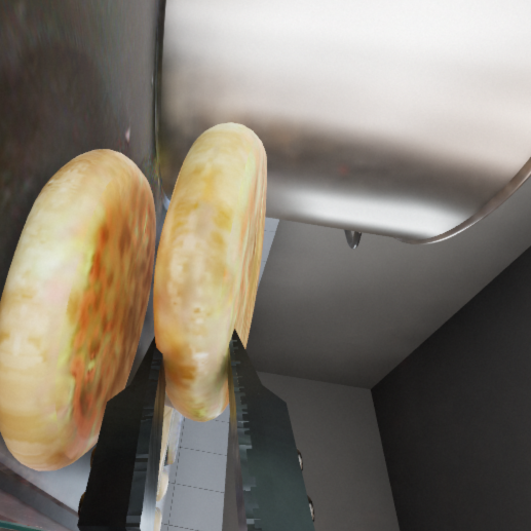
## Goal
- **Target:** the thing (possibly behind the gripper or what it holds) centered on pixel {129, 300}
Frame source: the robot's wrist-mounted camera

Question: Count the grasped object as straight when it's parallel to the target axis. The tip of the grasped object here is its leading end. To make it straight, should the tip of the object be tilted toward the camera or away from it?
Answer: The tip should be tilted 12° toward the camera.
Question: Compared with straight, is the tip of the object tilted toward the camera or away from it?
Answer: The tip is tilted 12° away from the camera.
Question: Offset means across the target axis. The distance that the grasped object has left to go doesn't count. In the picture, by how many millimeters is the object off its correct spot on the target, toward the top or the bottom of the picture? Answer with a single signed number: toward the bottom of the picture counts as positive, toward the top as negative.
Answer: -18.7 mm
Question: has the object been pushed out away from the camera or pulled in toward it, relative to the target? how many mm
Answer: pushed out away from the camera, 11.6 mm
